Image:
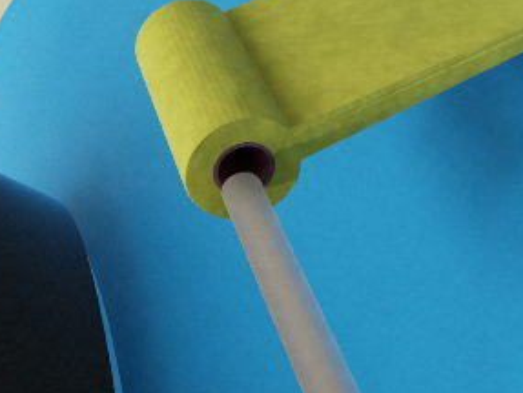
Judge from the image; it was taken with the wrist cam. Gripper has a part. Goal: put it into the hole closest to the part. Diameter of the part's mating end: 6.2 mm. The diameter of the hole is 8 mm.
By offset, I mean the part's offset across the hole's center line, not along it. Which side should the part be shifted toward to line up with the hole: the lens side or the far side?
the lens side
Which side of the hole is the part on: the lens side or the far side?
the far side
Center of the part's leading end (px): [240, 187]
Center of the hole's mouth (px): [244, 169]
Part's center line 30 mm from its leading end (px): [304, 331]
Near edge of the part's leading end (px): [233, 172]
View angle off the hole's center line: 38°
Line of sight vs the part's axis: 39°
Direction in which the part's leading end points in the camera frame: [-0.27, -0.47, 0.84]
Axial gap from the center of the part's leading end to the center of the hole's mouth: 1.4 mm
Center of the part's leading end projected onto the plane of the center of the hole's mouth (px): [238, 182]
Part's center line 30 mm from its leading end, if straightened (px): [304, 329]
